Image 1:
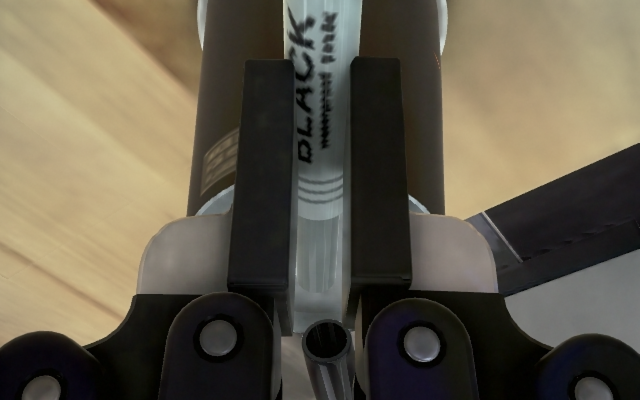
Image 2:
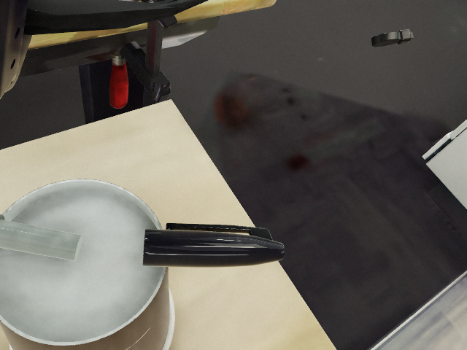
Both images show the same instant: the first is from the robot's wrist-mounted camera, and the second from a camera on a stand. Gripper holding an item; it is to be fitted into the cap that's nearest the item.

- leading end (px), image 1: (315, 276)
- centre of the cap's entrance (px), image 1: (326, 339)
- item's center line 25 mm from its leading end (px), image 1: (317, 202)
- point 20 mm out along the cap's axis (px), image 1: (315, 291)
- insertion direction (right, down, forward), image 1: [0.13, 0.71, 0.69]
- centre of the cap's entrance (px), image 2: (143, 247)
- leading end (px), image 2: (78, 247)
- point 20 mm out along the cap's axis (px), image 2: (83, 245)
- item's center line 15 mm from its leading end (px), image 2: (32, 239)
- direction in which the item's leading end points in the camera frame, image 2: [0.96, 0.22, 0.18]
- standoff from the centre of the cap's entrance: 21.7 mm
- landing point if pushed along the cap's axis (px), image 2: (143, 249)
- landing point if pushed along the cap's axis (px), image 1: (327, 329)
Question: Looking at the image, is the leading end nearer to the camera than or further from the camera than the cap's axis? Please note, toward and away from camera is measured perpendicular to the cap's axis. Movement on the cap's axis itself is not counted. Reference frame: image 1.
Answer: further
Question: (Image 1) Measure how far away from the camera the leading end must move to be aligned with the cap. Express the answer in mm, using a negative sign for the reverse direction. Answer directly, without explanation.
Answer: -2.8
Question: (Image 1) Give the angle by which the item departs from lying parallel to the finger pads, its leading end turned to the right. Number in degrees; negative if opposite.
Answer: 0
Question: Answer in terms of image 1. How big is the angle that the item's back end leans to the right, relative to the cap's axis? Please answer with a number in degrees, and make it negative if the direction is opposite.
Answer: +8
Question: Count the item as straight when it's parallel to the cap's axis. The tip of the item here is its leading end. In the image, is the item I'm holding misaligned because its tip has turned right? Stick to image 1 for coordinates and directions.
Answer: No
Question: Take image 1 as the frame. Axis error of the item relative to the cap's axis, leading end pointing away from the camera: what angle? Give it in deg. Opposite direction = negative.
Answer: +5
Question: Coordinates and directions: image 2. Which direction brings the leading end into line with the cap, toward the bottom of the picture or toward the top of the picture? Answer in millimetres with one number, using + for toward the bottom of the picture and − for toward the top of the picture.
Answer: -0.8
